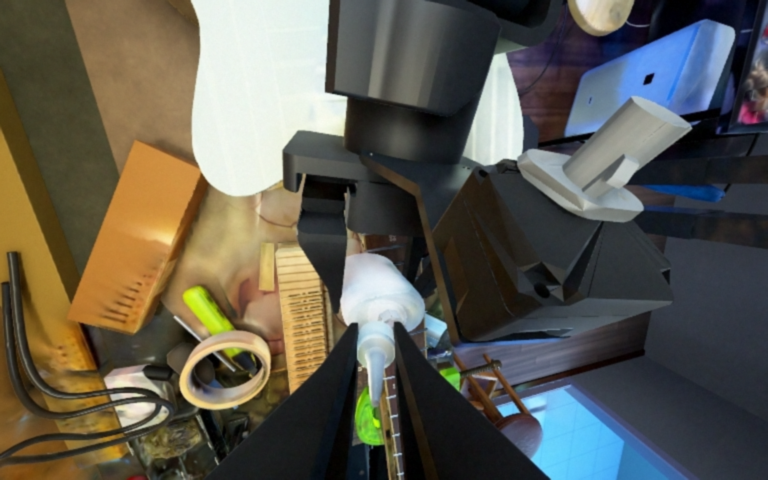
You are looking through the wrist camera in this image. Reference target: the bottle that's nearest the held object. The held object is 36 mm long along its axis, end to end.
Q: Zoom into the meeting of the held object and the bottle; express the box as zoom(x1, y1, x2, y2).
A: zoom(300, 280, 450, 430)
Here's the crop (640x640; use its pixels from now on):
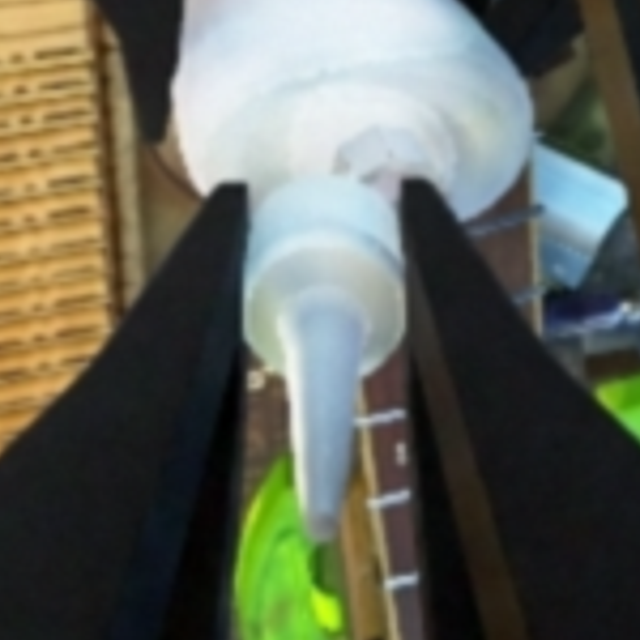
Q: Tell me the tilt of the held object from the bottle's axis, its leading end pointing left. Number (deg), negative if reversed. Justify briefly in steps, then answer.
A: Leading end at (324, 248)
30 mm back along its center line: (322, 470)
If it were straight, that would be at (402, 480)
The difference has a component of 71.0 px left
At about 13.52 px/mm, that's 71.0 / 13.52 = 5.3 mm
Its tail end leans asin(5.3 / 30) = 10° that way, so its leading end points right
=> -10
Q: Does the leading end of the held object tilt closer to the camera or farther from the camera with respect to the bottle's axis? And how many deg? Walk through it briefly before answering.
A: Leading end at (324, 248)
30 mm back along its center line: (322, 470)
If it were straight, that would be at (402, 480)
The difference has a component of 37.9 px closer to the camera
At about 10.53 px/mm, that's 37.9 / 10.53 = 3.6 mm
Its tail end leans asin(3.6 / 30) = 7° that way, so its leading end points farther from the camera
=> Farther, 7°
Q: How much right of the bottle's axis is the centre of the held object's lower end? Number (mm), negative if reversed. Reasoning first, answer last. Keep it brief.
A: Leading end at (324, 248), bottle at (397, 208)
Gap along the axis ≈ 4.9 mm
Pushed straight on, it lands at (315, 221)
Its miss has a component of 80.5 px left
Scale that way ≈ 9.3 px/mm
Offset = 80.5 / 9.3 = 8.7 mm
=> -8.7
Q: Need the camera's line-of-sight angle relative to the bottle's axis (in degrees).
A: 36°
